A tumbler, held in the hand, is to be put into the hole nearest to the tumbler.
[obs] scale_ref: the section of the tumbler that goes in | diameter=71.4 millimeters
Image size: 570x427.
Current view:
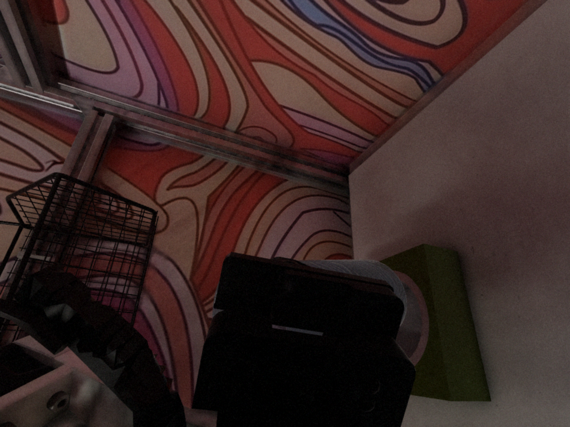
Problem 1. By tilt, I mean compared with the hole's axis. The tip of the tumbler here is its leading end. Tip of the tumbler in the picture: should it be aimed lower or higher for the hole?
lower
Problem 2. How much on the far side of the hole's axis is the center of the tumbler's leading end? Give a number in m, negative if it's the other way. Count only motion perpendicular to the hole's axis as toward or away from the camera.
0.0019
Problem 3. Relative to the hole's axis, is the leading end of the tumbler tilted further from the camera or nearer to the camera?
further
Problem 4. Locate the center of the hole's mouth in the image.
(389, 318)
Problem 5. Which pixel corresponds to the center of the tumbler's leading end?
(372, 296)
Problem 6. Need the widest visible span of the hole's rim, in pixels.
86
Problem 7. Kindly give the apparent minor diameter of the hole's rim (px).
56
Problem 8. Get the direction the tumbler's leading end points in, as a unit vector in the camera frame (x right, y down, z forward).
[0.74, 0.04, 0.67]
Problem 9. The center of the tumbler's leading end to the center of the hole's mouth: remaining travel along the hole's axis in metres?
0.0197 m
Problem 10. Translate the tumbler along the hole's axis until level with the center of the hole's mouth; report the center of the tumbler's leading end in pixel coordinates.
(389, 298)
